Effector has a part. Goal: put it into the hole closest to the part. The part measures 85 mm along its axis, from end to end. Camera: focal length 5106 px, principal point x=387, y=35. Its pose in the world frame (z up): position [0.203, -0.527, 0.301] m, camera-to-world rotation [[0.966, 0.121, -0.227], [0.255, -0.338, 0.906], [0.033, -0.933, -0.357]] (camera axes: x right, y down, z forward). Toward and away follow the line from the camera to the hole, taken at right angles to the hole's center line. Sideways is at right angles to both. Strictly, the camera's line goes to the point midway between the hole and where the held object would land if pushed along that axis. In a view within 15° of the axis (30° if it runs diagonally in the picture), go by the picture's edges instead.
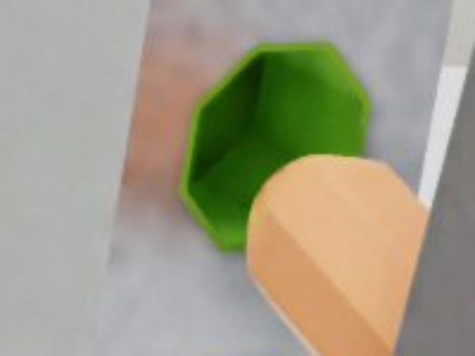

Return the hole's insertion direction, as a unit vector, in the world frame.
[-0.77, 0.64, 0.00]

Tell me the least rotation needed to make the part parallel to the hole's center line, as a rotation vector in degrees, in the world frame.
[-9, -11, 3]

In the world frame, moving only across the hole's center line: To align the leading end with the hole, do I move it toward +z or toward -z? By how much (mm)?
+z, 3.3 mm

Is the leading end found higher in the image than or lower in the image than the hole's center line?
Lower

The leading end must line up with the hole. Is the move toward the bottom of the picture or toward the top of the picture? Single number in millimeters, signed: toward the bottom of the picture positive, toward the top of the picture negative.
-3.5

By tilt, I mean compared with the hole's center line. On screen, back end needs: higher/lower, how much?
Higher, 13°
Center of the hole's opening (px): x=275, y=146
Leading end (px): x=297, y=200
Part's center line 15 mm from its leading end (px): x=374, y=287
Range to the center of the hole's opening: 50.8 cm
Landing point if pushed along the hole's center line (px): x=263, y=180
